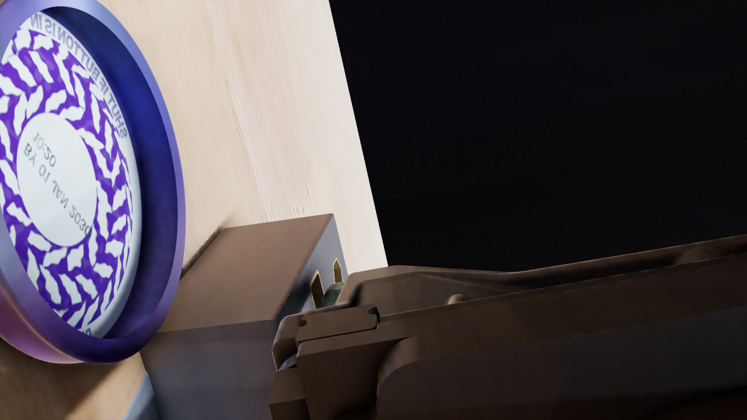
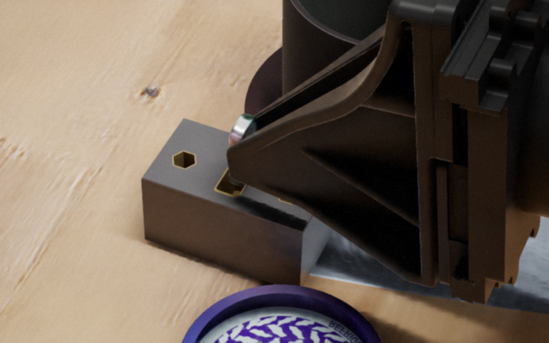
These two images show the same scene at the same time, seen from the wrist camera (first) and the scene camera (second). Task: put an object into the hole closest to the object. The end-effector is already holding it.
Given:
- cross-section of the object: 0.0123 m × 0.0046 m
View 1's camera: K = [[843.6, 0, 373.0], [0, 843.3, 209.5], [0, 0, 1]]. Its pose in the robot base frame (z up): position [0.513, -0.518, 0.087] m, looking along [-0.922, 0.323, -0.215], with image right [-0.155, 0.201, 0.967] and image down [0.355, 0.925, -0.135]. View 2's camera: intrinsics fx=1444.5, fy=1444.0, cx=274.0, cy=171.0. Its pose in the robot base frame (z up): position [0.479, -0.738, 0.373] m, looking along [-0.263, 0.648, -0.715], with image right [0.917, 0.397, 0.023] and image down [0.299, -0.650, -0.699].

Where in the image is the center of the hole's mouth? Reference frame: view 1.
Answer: (322, 310)
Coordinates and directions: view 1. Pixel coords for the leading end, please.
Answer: (325, 312)
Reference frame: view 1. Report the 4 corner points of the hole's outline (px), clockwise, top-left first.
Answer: (318, 272), (332, 331), (325, 348), (310, 287)
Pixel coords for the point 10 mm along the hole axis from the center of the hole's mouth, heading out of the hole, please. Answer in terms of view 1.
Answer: (363, 305)
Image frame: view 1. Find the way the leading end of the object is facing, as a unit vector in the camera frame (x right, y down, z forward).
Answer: [-0.97, 0.15, 0.21]
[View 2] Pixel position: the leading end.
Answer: (243, 177)
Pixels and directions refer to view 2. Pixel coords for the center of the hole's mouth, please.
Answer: (236, 177)
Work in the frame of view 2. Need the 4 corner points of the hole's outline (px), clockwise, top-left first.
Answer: (235, 158), (257, 165), (237, 196), (215, 189)
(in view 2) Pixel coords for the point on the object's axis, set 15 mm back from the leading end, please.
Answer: (243, 145)
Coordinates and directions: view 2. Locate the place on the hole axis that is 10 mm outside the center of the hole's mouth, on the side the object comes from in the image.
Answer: (236, 155)
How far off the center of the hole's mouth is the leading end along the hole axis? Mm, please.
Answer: 1.5 mm
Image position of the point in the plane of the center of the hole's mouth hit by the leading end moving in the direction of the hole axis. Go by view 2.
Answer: (243, 180)
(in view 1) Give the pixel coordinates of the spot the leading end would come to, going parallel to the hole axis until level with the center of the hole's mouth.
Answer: (318, 313)
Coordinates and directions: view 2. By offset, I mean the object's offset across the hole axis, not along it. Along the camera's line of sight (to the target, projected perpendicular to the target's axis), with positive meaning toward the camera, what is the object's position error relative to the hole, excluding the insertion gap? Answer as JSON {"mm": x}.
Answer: {"mm": 1.7}
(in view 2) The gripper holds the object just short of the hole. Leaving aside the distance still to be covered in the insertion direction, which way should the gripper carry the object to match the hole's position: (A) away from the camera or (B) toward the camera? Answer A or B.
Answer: A
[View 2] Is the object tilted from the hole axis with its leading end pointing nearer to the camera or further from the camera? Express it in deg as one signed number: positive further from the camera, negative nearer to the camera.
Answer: 0.4
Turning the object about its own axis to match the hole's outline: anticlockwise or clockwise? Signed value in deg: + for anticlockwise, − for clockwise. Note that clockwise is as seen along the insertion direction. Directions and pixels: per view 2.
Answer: 2.2
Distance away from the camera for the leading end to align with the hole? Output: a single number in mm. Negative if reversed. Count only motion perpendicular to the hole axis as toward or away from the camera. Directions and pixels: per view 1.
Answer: 2.8
